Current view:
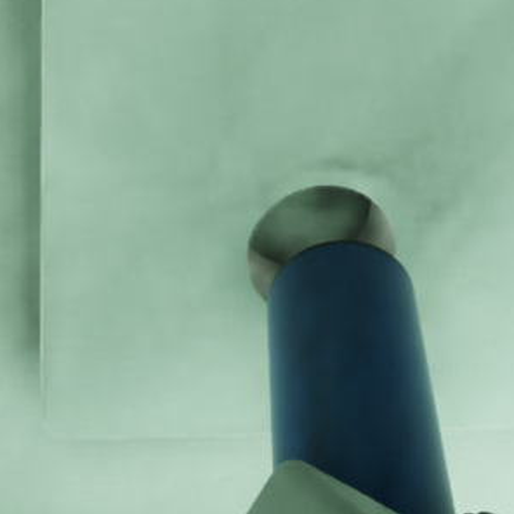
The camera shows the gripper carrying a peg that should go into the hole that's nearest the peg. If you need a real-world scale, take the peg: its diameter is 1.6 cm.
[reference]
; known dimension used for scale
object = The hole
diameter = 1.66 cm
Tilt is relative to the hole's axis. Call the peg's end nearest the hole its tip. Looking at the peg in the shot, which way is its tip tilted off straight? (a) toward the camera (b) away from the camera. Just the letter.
a
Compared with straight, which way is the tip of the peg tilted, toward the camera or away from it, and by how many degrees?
Toward the camera, 2.0°
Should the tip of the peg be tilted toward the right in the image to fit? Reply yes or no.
no
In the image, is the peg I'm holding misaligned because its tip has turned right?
Yes
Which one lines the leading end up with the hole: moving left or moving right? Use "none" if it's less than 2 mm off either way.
none
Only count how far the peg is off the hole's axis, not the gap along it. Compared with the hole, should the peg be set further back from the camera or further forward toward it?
Further forward
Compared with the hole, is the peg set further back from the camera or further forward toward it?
Further back
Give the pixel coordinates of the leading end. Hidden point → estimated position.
(341, 301)
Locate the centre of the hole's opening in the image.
(322, 254)
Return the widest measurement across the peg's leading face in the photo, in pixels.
148 px
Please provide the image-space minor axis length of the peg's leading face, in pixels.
123 px
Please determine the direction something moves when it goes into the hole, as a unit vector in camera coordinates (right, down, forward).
[-0.27, -0.48, 0.83]
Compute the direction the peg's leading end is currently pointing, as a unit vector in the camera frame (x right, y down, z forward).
[-0.14, -0.56, 0.82]
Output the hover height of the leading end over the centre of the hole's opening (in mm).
9.9 mm
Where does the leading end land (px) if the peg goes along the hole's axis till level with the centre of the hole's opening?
(325, 259)
